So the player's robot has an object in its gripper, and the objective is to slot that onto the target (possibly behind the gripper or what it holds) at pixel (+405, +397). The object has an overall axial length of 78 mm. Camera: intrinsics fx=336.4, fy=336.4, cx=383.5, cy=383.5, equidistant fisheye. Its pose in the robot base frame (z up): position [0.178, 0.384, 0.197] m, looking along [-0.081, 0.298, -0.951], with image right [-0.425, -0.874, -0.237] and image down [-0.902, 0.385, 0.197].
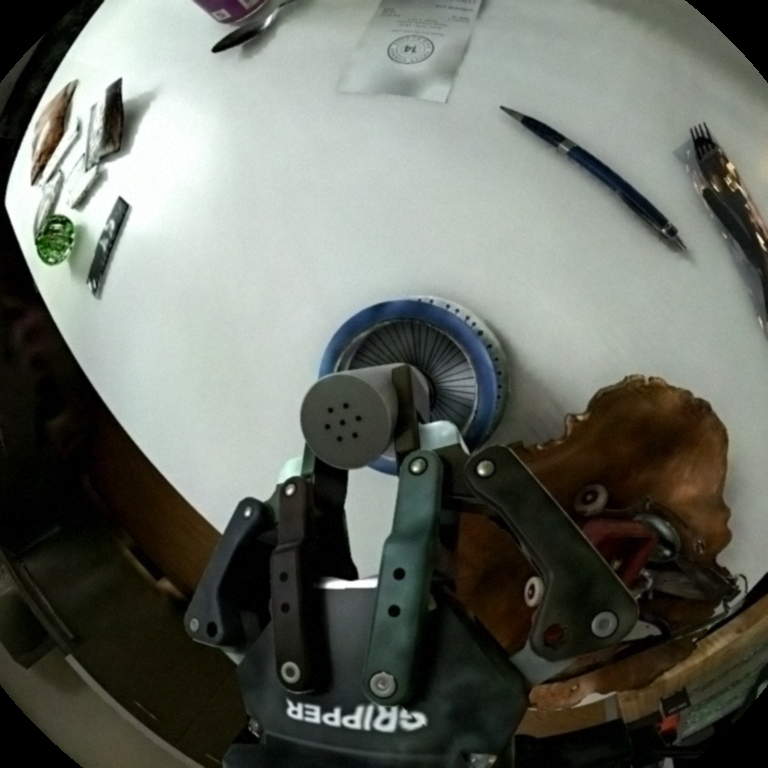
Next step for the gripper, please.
Swing the object's rear end 2.0° to the right and 5.8° toward the bottom of the picture, pivoting on its leading end. Move the object 2 mm to the right and 4 mm toward the bottom of the picture. Then push it straight on.

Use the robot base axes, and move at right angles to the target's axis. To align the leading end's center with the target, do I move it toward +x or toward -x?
-x

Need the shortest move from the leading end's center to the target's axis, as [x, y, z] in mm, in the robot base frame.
[-4.8, 0.0, 0.0]

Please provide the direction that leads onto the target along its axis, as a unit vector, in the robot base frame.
[0.00, 0.00, -1.00]

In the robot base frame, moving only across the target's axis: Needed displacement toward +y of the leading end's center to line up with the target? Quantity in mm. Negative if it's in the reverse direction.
0

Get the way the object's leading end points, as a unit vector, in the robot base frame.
[-0.11, 0.01, -0.99]
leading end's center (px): (399, 392)
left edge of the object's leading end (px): (371, 390)
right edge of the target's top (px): (432, 399)
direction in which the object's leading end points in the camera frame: [0.27, -0.10, 0.96]
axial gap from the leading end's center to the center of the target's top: 7 mm
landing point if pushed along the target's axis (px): (402, 389)
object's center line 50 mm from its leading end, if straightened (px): (374, 420)
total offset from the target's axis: 5 mm
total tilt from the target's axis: 6.2°
